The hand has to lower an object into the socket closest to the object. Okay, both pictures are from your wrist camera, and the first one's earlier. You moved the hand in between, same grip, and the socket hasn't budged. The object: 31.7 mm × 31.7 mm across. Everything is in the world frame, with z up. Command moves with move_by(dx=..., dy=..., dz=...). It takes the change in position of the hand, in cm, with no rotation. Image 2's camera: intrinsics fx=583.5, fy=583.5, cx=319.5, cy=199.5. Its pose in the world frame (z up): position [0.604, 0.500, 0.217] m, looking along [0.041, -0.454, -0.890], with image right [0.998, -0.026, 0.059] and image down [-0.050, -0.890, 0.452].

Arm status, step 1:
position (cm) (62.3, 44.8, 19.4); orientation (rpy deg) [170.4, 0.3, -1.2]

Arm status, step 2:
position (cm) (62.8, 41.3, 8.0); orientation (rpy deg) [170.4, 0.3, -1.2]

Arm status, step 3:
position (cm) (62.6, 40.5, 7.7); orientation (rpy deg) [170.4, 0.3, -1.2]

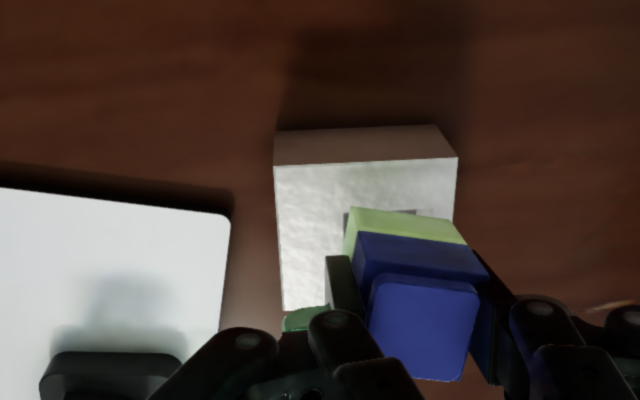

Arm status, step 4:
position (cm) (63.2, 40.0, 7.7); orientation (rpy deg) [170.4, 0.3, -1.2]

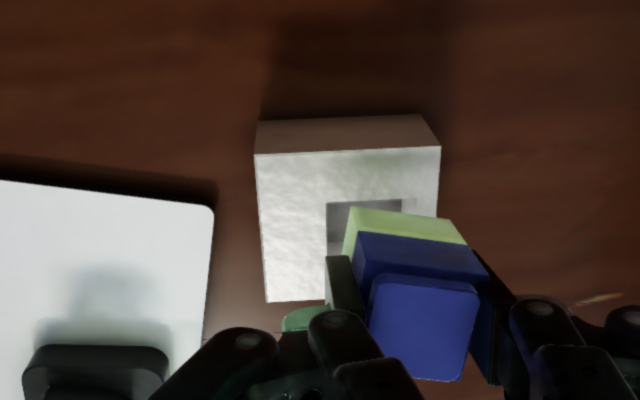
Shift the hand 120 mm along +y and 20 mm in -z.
move_by(dx=0.0, dy=12.0, dz=-2.0)
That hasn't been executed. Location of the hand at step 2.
(62.8, 41.3, 8.0)
